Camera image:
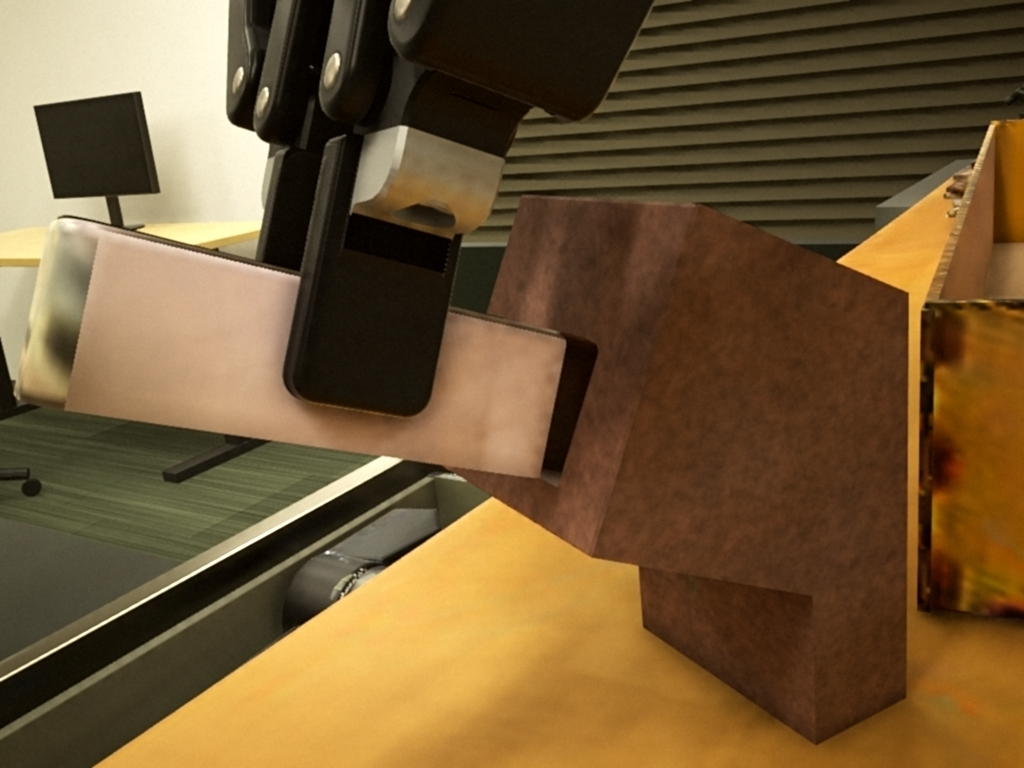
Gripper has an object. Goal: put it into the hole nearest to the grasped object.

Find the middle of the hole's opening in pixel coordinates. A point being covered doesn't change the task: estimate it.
x=552, y=404

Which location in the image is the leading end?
x=537, y=402

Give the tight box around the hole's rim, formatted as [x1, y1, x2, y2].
[507, 327, 601, 487]

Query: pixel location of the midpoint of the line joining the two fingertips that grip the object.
x=324, y=395

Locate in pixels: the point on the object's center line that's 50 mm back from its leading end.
x=259, y=348

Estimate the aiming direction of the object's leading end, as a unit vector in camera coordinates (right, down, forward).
[0.84, 0.17, 0.51]

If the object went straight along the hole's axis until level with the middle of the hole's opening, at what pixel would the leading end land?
x=558, y=407

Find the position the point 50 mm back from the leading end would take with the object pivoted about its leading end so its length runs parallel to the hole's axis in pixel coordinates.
x=263, y=330

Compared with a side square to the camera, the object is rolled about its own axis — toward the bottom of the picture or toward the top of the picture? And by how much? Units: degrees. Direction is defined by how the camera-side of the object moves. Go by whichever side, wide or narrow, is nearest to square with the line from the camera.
down, 1°

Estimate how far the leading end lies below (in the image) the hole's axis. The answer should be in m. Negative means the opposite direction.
0.0003

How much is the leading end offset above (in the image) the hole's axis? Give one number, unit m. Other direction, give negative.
-0.0003

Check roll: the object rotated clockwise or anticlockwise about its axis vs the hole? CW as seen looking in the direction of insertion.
anticlockwise

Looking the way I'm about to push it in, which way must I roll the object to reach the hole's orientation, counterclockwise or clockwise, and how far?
Clockwise, 5°.

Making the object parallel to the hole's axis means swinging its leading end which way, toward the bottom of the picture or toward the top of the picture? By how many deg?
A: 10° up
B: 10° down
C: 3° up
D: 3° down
D

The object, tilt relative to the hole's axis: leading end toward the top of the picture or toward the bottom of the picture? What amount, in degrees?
up, 3°

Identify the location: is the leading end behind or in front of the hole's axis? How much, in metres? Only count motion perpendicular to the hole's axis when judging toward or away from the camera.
in front, 0.0021 m
